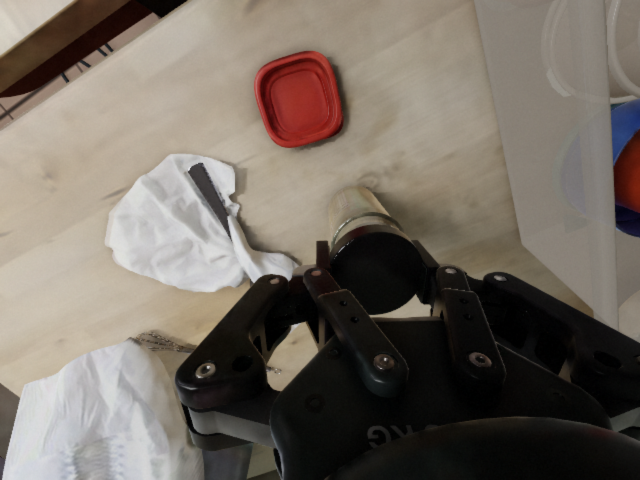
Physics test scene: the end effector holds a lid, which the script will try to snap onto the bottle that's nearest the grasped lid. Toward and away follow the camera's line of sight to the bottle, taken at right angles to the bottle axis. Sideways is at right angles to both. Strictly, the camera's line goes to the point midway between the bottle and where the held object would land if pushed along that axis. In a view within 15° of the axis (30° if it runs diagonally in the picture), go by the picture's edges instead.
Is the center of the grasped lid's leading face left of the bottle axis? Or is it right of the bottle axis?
Left
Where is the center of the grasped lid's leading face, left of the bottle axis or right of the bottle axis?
Left
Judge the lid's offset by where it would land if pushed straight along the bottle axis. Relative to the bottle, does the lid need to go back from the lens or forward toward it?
Back from the lens, 4.6 mm.
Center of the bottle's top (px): (371, 255)
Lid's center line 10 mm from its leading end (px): (375, 275)
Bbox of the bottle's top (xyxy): [335, 221, 407, 286]
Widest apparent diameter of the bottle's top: 73 px
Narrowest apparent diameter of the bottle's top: 63 px
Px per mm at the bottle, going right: 1.6
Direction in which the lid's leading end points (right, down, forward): [-0.01, -0.40, 0.92]
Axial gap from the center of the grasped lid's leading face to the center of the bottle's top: 20.4 mm
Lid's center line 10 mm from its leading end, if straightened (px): (375, 275)
